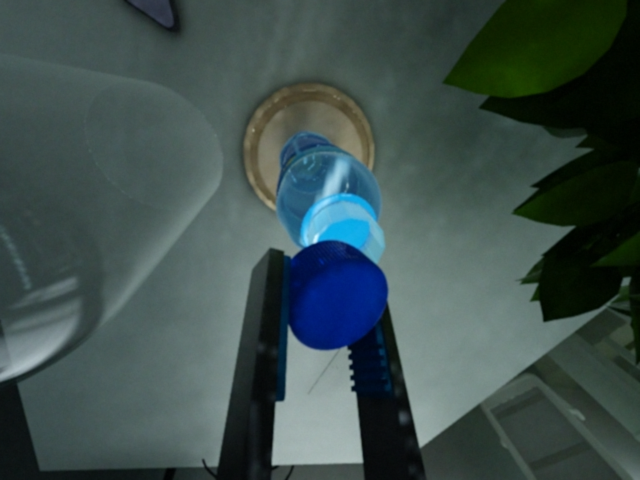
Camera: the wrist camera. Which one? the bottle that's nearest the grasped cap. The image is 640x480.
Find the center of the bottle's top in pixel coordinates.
(348, 250)

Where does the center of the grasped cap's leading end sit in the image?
(323, 281)

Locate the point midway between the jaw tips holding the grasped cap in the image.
(320, 275)

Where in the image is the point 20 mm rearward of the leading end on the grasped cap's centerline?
(344, 309)

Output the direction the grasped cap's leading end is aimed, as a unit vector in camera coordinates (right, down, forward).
[-0.37, -0.37, 0.85]

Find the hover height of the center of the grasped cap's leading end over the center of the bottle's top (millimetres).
9.8 mm

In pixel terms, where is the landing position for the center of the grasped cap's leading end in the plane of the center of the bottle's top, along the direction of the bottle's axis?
(320, 267)

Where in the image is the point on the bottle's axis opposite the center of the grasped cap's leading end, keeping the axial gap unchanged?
(353, 262)

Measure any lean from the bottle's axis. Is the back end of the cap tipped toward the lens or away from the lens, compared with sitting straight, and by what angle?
Toward the lens, 2°

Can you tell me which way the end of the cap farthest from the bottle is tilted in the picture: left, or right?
Right

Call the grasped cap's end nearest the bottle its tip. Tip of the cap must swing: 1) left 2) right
2

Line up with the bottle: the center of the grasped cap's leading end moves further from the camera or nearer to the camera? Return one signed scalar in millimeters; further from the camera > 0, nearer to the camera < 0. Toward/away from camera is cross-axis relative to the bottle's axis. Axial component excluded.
-4.6

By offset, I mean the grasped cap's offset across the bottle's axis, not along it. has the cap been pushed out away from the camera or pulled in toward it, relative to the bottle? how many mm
pushed out away from the camera, 4.6 mm

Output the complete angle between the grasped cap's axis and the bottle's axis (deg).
15°
